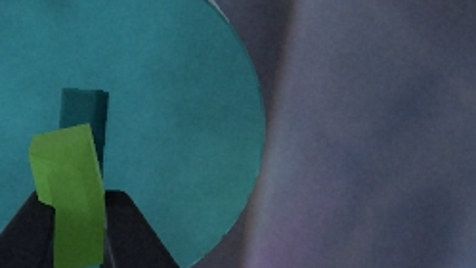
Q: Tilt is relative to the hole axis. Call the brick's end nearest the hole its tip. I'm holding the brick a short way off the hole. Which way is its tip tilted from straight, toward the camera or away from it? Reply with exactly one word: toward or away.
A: away
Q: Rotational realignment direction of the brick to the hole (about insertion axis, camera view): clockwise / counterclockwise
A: clockwise
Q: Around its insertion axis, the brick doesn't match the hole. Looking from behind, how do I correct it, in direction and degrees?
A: Clockwise by 16.6°
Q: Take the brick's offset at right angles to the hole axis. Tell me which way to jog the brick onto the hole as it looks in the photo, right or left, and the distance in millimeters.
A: Right, 0.6 millimeters
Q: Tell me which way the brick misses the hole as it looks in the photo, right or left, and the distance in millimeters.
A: Left, 0.6 millimeters
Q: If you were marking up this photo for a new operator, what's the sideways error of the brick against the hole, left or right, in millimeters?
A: Left, 0.6 mm
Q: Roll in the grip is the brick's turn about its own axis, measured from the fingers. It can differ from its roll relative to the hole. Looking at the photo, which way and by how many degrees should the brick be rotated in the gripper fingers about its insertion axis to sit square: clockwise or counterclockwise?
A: clockwise, 14.6°
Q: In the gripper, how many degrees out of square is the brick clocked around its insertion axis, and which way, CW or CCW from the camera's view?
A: 14.6° CCW
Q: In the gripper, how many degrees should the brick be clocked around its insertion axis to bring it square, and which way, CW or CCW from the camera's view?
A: 14.6° CW
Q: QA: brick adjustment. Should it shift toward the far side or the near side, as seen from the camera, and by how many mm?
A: Far side, 4.9 mm
